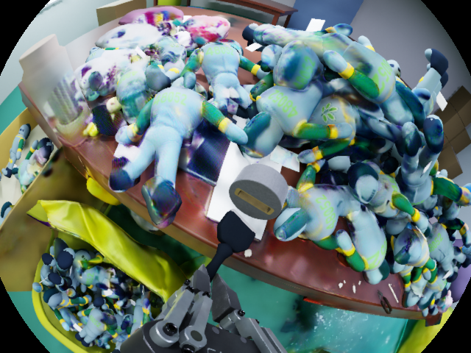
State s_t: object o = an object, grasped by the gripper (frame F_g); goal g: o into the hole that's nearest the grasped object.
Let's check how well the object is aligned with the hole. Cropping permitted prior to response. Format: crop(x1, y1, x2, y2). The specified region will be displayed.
crop(190, 180, 310, 300)
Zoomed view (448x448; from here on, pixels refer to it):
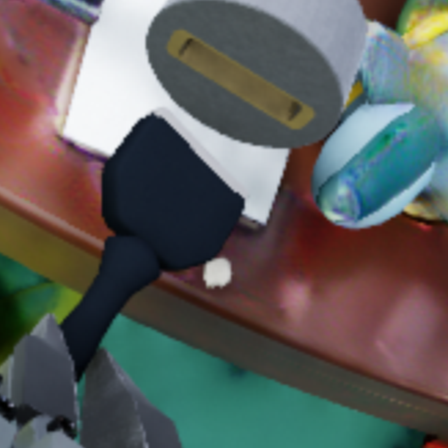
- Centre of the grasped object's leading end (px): [201, 152]
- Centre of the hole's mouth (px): [239, 81]
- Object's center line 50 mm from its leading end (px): [114, 281]
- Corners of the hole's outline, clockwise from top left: [188, 35], [304, 107], [288, 123], [176, 55]
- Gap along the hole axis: 32.1 mm
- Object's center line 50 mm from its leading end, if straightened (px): [125, 287]
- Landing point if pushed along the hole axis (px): [239, 80]
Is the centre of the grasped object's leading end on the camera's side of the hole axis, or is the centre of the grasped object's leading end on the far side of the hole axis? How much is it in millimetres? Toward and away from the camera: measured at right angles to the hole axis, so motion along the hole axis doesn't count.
Camera's side, 0.1 mm
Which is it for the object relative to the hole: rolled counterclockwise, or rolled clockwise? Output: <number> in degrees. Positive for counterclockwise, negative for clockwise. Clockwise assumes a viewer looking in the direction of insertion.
-20.6
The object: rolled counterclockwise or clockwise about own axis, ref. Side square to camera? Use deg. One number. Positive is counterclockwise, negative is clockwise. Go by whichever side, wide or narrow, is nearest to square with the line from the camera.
-24.8
